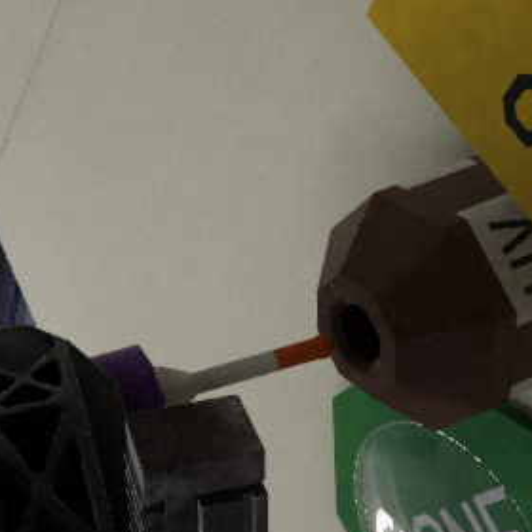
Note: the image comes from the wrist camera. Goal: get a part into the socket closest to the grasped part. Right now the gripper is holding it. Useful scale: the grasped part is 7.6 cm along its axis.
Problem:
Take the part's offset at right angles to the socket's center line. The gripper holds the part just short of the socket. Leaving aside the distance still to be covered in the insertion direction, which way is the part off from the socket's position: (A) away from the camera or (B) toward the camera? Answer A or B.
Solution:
A

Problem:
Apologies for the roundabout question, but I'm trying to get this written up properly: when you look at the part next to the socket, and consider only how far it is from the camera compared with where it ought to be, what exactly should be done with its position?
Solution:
Move it closer to the camera

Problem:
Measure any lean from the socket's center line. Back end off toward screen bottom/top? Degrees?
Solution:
Toward screen top, 6°

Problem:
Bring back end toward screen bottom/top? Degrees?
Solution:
Toward screen bottom, 6°

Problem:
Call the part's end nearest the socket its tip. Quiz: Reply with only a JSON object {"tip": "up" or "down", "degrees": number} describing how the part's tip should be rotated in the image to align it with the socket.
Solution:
{"tip": "up", "degrees": 6}

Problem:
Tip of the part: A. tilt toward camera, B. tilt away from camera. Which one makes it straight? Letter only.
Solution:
B

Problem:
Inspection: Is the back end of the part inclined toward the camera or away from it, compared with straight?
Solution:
The back end is inclined 8° away from the camera.

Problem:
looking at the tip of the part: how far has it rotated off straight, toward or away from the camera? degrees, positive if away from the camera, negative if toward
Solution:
-8°
